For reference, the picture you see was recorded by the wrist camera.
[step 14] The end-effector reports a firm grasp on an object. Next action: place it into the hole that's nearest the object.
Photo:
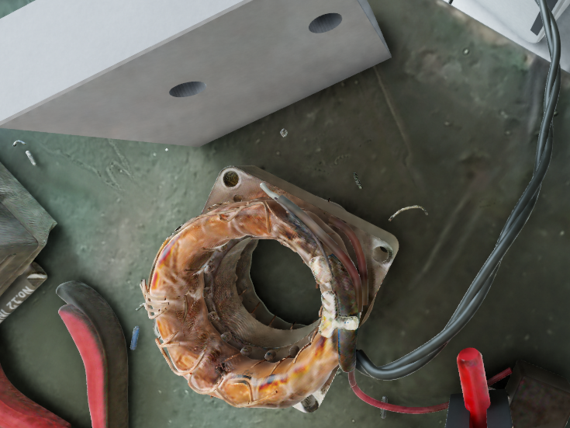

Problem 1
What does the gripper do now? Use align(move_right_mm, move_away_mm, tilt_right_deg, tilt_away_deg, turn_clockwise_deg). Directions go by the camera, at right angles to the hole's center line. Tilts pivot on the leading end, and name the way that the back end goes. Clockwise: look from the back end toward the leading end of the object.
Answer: align(0.0, 0.1, 11, -12, 0)
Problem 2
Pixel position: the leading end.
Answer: (468,353)
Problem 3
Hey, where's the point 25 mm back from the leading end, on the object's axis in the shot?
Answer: (481,418)
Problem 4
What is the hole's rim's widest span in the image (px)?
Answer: 35 px
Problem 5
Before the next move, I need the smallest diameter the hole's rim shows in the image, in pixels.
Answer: 17 px
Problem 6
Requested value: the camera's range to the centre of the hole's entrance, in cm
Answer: 13.7 cm
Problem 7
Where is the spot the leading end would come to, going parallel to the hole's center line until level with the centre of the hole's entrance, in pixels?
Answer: (325,23)
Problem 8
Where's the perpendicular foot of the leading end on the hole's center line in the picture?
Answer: (468,353)
